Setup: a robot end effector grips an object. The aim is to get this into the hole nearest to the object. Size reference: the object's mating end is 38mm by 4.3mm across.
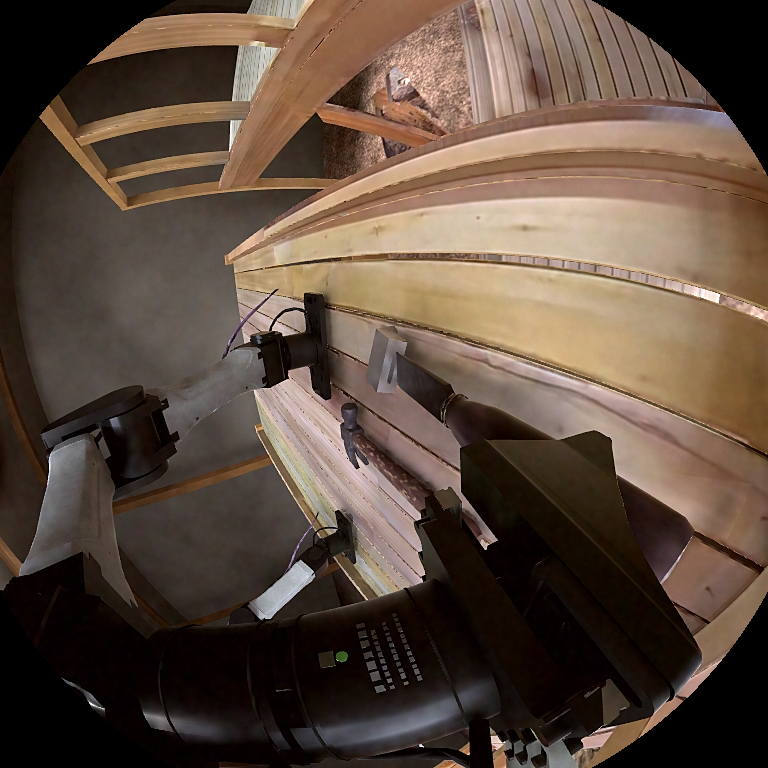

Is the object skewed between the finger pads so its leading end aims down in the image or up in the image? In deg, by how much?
1° down

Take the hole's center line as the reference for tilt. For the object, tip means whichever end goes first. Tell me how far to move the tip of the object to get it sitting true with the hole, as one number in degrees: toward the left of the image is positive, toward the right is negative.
-2°

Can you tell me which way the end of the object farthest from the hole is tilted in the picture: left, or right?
Right

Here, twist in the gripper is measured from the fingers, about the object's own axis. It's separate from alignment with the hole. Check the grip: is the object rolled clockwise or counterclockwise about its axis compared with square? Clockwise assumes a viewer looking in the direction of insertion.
Clockwise

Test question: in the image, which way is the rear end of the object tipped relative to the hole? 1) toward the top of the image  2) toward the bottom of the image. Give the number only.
1

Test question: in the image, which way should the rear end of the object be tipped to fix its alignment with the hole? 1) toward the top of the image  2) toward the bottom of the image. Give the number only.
2

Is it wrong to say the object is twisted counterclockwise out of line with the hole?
No

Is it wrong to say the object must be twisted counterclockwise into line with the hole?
Yes

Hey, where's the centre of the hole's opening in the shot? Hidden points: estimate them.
[392, 368]

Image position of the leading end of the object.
[397, 368]

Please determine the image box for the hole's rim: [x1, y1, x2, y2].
[386, 351, 398, 384]

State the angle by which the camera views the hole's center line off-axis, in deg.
28

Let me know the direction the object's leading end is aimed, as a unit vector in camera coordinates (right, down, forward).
[-0.33, -0.31, 0.89]

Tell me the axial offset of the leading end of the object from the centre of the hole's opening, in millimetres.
3.4

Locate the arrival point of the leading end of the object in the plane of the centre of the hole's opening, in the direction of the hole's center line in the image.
[396, 367]

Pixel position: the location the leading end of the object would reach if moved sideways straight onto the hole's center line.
[393, 369]
